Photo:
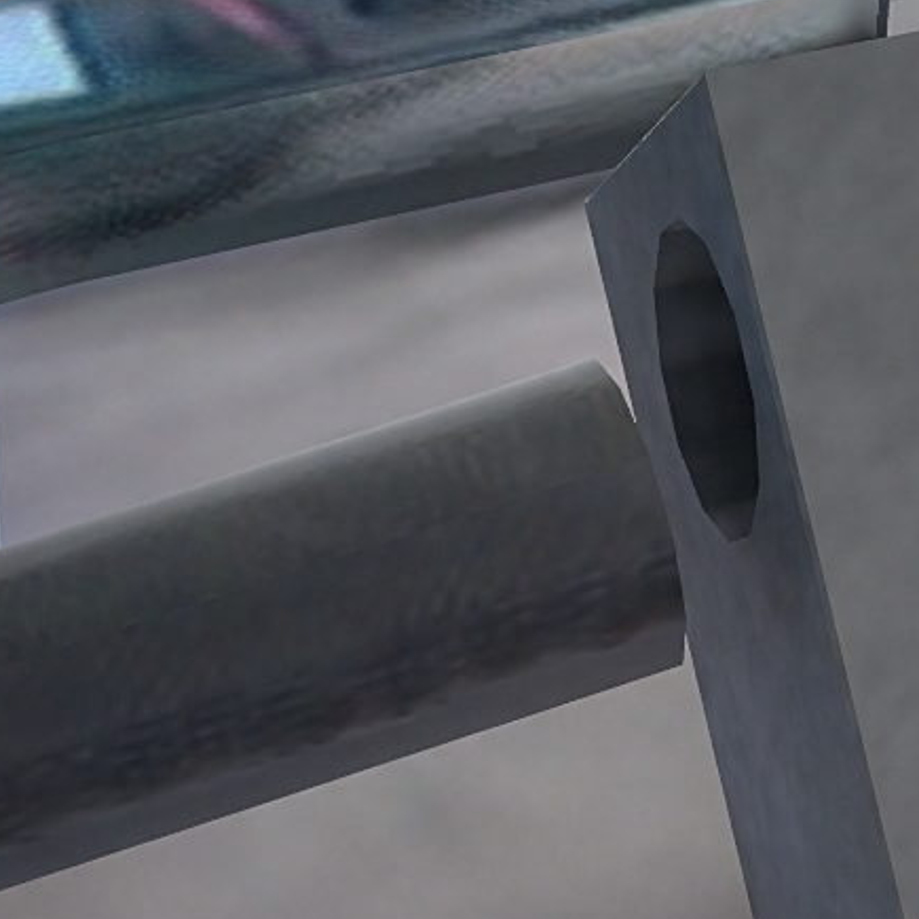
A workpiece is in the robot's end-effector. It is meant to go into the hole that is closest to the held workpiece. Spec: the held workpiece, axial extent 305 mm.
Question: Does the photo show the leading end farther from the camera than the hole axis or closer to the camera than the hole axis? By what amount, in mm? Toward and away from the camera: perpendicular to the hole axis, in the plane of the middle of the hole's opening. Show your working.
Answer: Leading end at (636, 513), hole at (704, 382)
Gap along the axis ≈ 13.8 mm
Pushed straight in, it lands at (759, 486)
Its miss has a component of 31.3 px closer to the camera
Scale that way ≈ 2.19 px/mm
Offset = 31.3 / 2.19 = 14.3 mm
Answer: closer, 14.3 mm
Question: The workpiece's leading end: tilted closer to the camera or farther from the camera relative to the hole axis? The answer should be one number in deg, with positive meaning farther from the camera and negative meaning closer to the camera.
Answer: -1
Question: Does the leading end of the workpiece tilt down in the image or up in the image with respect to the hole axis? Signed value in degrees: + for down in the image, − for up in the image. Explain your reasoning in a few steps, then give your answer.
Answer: Leading end at (636, 513)
50 mm back along its center line: (182, 662)
If it were straight, that would be at (169, 618)
The difference has a component of 45.9 px down in the image
At about 9.76 px/mm, that's 45.9 / 9.76 = 4.7 mm
Its rear end leans asin(4.7 / 50) = 5° that way, so its leading end points up in the image
Answer: -5
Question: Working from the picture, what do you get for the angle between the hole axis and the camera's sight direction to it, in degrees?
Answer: 76°
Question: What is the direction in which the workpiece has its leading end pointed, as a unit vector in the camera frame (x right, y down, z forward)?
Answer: [0.93, -0.32, 0.21]
